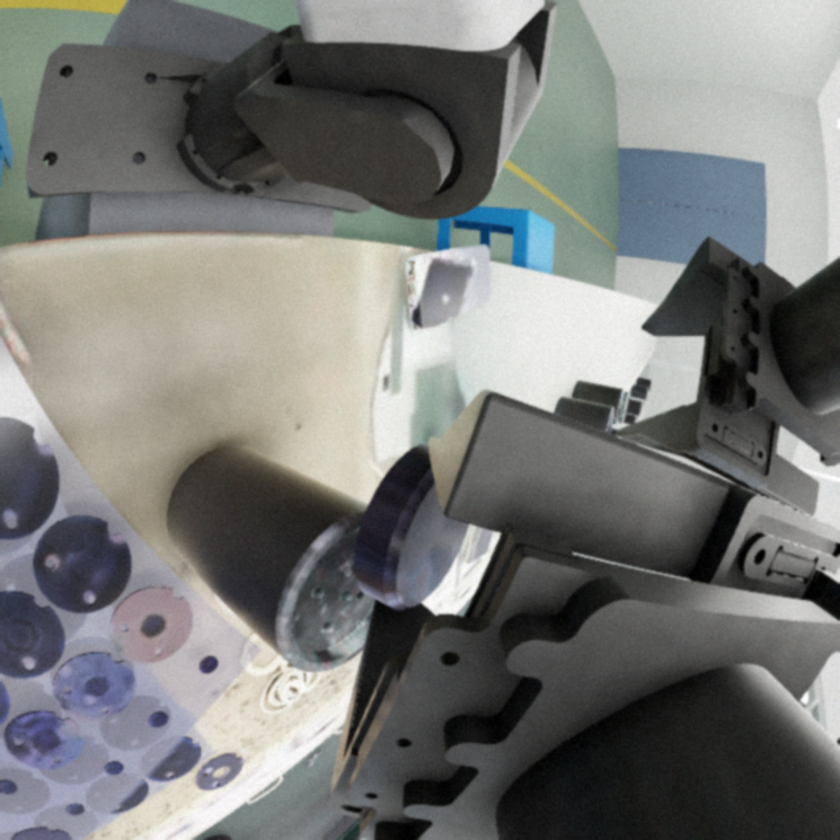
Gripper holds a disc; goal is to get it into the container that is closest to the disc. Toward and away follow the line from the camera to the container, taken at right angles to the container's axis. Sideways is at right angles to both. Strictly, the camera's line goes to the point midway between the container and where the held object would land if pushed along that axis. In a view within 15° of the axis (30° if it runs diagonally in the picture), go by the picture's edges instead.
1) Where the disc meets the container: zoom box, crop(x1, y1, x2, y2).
crop(100, 250, 580, 730)
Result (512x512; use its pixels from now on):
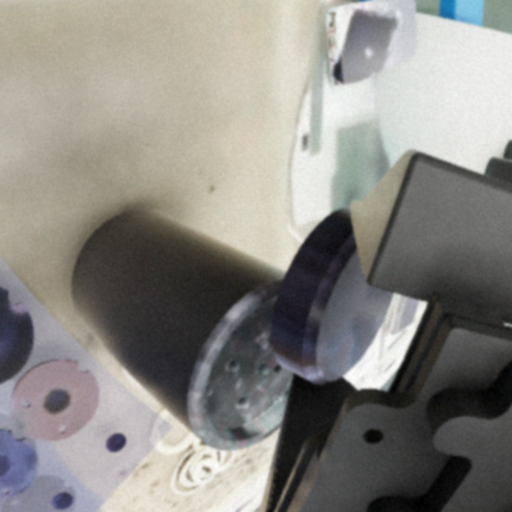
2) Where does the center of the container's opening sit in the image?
(271, 371)
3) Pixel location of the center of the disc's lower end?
(327, 291)
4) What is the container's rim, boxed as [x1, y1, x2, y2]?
[205, 292, 324, 441]
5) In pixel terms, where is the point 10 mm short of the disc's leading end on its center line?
(353, 302)
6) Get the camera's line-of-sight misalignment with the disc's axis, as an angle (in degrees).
65 deg
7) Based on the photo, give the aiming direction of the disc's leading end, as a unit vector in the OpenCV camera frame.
[-0.85, -0.24, 0.48]
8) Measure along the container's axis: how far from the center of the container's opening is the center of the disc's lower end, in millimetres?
12 mm
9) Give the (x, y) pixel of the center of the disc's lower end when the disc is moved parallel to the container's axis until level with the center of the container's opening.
(300, 279)
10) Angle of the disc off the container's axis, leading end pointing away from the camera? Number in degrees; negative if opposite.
-4
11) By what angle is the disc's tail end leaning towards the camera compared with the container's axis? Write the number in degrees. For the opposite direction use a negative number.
-4
